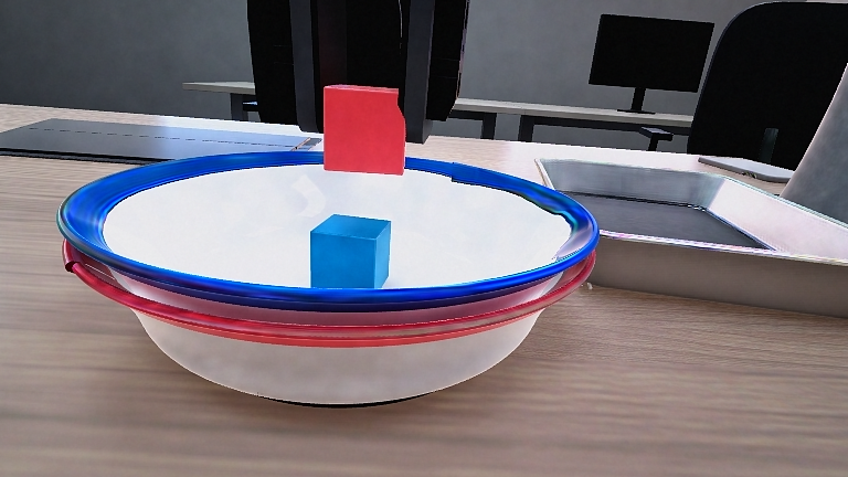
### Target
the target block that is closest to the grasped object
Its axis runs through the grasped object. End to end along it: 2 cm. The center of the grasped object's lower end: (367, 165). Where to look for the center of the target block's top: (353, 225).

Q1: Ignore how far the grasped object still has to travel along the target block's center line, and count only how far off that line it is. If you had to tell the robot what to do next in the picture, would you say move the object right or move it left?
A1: I'd say move it left.
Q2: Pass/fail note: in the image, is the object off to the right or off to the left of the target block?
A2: Off to the right
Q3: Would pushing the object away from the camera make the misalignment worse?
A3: No
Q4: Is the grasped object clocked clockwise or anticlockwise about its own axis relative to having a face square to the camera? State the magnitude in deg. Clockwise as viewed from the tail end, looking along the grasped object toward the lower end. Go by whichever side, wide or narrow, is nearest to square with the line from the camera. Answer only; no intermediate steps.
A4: 5 degrees clockwise
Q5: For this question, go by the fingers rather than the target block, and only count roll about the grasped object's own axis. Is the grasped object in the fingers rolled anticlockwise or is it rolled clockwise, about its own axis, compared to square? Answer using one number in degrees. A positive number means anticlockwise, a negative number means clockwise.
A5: 9
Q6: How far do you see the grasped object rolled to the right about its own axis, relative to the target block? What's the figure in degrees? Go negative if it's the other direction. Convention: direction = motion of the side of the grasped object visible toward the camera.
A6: 10
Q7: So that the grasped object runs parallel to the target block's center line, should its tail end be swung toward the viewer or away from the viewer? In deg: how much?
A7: 1 degree away
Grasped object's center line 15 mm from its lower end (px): (368, 109)
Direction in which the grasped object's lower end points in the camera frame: [-0.07, 0.94, 0.34]
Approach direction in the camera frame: [-0.07, 0.94, 0.33]
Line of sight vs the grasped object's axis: 79 degrees
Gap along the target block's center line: 21.0 mm
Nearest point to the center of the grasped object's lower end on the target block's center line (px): (354, 157)
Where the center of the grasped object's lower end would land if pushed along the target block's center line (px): (364, 237)
